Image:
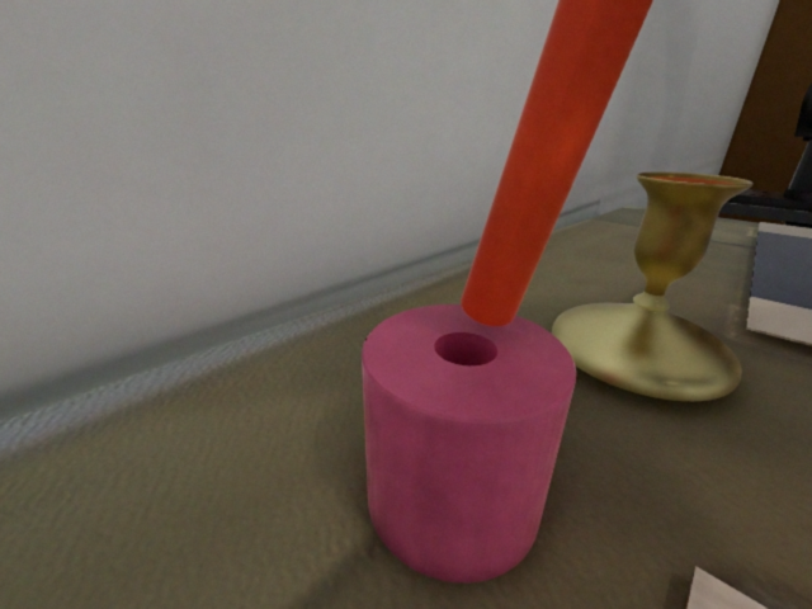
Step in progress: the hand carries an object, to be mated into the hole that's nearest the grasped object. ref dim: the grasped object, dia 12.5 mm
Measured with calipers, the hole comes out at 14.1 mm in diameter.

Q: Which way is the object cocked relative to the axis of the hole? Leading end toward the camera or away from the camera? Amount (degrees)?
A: away, 9°

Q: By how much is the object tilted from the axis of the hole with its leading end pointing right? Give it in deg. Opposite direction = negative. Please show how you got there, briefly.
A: Leading end at (486, 310)
30 mm back along its center line: (535, 181)
If it were straight, that would be at (502, 172)
The difference has a component of 32.0 px right
At about 5.5 px/mm, that's 32.0 / 5.5 = 5.8 mm
Its tail end leans asin(5.8 / 30) = 11° that way, so its leading end points left
=> -11

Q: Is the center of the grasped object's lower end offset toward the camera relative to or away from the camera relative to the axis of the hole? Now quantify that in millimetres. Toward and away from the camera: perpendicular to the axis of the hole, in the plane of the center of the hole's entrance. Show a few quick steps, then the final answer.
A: Leading end at (486, 310), hole at (465, 347)
Gap along the axis ≈ 6.9 mm
Pushed straight in, it lands at (483, 336)
Its miss has a component of 13.0 px away from the camera
Scale that way ≈ 2.21 px/mm
Offset = 13.0 / 2.21 = 5.9 mm
=> away, 5.9 mm

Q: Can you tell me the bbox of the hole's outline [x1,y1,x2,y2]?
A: [434, 332, 497, 366]

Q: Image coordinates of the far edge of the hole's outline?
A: (467, 332)

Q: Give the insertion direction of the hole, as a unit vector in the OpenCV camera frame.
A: [-0.01, 0.90, 0.43]

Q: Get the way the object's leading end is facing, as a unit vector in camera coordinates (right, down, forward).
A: [-0.17, 0.79, 0.59]

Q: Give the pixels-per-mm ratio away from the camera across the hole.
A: 2.3
